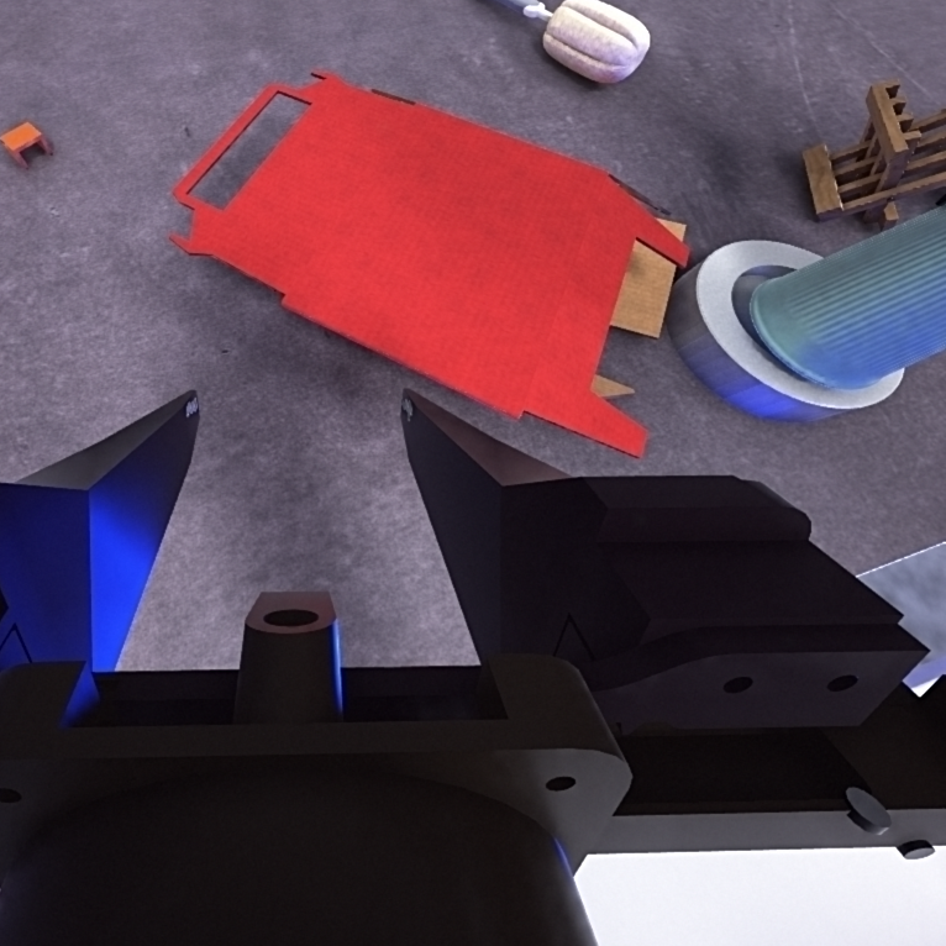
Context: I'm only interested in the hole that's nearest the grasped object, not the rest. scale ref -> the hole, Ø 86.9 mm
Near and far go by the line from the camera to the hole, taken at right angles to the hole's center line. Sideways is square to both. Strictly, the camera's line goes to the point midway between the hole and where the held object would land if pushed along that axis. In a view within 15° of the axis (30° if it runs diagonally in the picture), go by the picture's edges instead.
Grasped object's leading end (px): (813, 331)
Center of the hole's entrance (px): (797, 316)
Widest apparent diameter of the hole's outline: 150 px
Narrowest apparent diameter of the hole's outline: 90 px
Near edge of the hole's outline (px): (751, 338)
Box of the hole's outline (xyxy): [731, 264, 867, 374]
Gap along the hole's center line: 5.2 mm
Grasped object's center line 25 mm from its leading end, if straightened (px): (855, 312)
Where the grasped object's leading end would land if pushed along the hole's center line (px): (805, 335)
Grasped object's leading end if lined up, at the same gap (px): (805, 312)
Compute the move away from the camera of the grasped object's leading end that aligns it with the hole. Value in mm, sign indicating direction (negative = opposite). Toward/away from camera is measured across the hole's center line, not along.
7.1
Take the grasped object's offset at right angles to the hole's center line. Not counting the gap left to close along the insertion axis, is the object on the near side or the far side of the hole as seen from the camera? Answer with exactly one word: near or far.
near
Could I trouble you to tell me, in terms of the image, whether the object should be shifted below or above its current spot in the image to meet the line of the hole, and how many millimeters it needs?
Above, 13.1 mm
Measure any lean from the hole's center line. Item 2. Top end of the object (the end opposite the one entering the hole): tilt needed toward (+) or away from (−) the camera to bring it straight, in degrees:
4°
